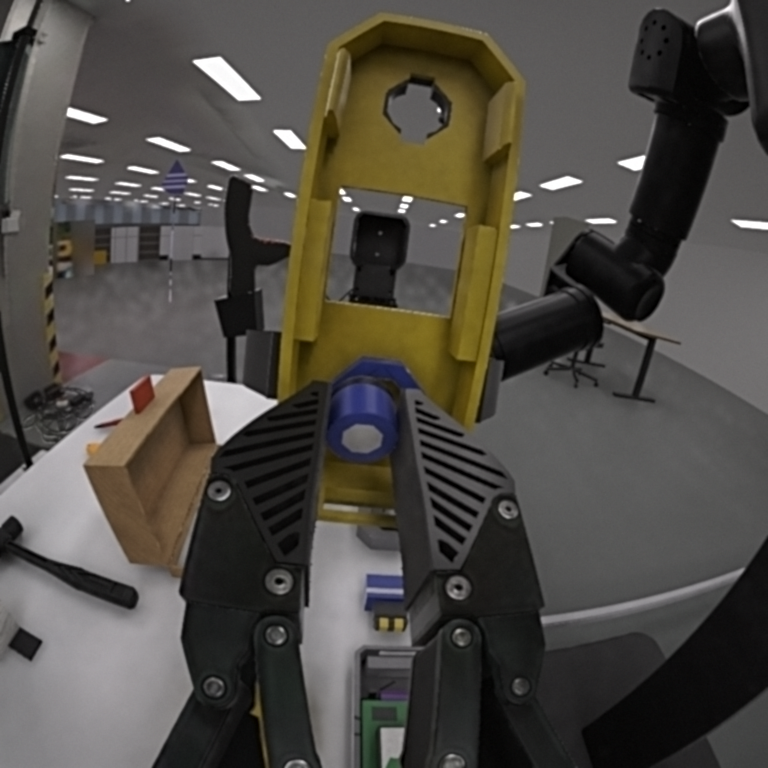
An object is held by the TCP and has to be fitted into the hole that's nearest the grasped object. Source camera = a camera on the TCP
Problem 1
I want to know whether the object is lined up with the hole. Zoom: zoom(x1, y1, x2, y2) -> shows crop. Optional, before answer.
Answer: zoom(270, 280, 450, 460)
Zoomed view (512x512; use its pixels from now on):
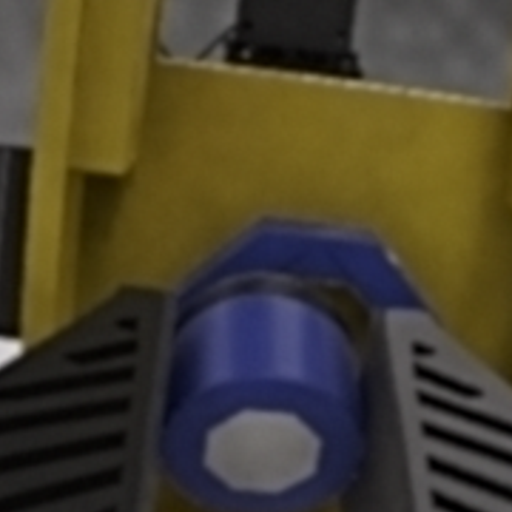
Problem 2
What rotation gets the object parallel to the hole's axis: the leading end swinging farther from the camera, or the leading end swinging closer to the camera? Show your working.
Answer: Leading end at (260, 338)
10 mm back along its center line: (261, 393)
If it were straight, that would be at (261, 367)
The difference has a component of 28.6 px farther from the camera
At about 8.25 px/mm, that's 28.6 / 8.25 = 3.5 mm
Its back end leans asin(3.5 / 10) = 20° that way, so its leading end points closer to the camera
Answer: Farther
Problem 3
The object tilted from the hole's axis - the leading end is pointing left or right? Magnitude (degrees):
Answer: Right, 2°
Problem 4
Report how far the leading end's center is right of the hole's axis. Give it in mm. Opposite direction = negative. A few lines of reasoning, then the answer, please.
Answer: Leading end at (260, 338), hole at (301, 367)
Gap along the axis ≈ 10.3 mm
Pushed straight in, it lands at (259, 312)
Its miss has a component of 36.7 px left
Scale that way ≈ 7.62 px/mm
Offset = 36.7 / 7.62 = 4.8 mm
Answer: -4.8
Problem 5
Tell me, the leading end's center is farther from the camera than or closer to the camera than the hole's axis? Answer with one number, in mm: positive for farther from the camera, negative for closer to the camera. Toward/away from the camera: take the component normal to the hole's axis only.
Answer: -8.2
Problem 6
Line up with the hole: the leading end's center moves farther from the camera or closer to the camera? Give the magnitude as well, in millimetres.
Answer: Farther, 8.2 mm
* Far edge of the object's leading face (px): (268, 401)
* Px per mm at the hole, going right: 7.5
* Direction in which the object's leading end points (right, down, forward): [-0.05, -0.60, 0.80]
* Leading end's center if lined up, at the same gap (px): (305, 396)
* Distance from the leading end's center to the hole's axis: 9.5 mm
